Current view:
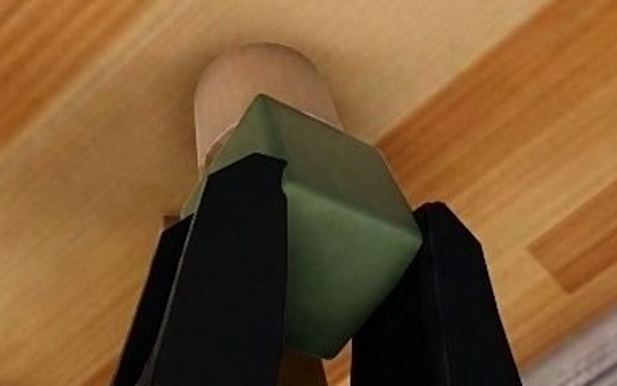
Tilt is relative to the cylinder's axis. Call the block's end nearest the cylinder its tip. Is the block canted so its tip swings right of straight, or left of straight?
Left
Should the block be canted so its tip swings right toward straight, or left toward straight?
Right
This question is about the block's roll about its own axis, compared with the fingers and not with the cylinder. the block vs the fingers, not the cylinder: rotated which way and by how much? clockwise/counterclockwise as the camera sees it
clockwise, 10°
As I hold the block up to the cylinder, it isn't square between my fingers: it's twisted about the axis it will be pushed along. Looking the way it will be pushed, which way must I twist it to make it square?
Counterclockwise
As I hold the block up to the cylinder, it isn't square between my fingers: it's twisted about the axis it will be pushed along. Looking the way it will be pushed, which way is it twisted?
Clockwise
